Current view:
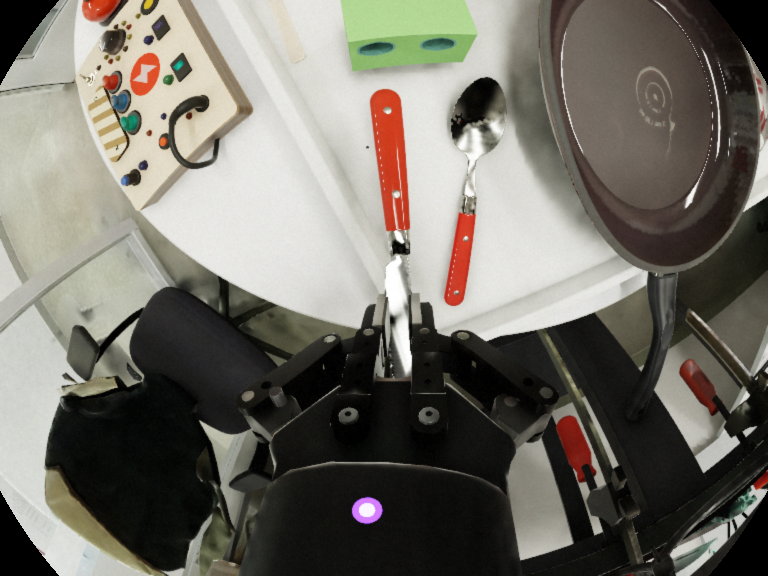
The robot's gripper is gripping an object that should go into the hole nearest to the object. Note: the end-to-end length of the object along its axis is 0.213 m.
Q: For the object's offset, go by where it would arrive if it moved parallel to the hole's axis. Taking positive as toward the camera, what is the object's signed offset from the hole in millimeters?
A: -12 mm

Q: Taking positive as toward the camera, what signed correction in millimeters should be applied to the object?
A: +12 mm

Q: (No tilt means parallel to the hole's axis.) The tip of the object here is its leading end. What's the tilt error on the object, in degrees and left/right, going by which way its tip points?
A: 4° right
